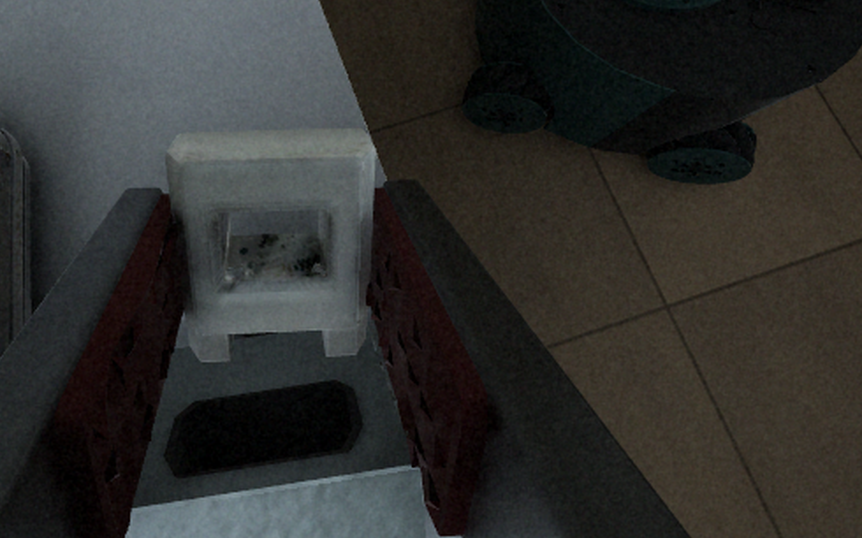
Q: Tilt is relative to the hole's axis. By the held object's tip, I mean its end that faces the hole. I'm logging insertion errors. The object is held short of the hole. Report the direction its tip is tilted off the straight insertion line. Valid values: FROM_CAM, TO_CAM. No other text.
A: FROM_CAM
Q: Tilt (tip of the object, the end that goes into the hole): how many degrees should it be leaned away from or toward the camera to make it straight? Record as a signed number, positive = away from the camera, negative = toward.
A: -9°
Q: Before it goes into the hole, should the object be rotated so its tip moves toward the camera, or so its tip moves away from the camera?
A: It should be rotated so its tip moves toward the camera.
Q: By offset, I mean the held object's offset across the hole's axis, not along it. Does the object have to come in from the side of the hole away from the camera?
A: Yes
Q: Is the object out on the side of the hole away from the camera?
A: Yes
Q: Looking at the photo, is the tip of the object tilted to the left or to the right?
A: To the left.
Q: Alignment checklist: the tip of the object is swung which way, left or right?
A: left
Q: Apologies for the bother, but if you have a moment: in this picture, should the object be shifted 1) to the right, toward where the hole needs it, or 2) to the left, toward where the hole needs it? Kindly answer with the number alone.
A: 2
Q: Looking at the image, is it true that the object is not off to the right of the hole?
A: No
